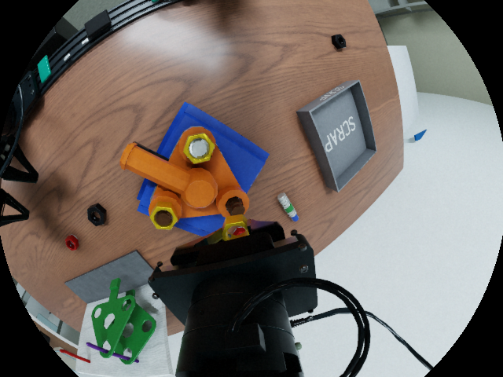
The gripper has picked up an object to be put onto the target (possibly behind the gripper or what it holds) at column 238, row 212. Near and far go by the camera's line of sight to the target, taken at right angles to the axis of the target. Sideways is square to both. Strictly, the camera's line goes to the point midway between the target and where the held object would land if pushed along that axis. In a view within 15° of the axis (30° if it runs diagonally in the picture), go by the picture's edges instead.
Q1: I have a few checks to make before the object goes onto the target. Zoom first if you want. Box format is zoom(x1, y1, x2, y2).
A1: zoom(180, 160, 280, 260)
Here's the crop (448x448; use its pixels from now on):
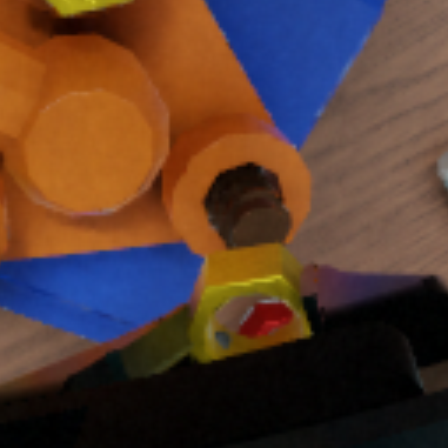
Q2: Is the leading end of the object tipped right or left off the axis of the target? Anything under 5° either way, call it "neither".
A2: Right
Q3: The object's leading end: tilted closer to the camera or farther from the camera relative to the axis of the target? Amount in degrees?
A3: Farther, 8°
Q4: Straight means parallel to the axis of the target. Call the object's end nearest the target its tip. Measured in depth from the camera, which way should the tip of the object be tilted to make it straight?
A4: Toward the camera
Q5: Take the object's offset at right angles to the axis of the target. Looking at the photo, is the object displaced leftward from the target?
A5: Yes
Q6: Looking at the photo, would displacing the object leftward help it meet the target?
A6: No
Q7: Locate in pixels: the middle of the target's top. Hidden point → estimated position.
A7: (261, 234)
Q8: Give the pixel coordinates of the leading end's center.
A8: (254, 299)
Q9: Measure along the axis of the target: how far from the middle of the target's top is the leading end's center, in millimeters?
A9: 26.5 mm
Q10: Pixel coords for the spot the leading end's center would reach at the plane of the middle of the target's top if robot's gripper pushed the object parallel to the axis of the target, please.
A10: (226, 248)
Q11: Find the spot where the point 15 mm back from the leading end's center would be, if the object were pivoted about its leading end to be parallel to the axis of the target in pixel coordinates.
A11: (273, 333)
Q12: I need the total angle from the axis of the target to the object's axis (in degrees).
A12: 16°
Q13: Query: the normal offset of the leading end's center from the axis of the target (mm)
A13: 10.4 mm
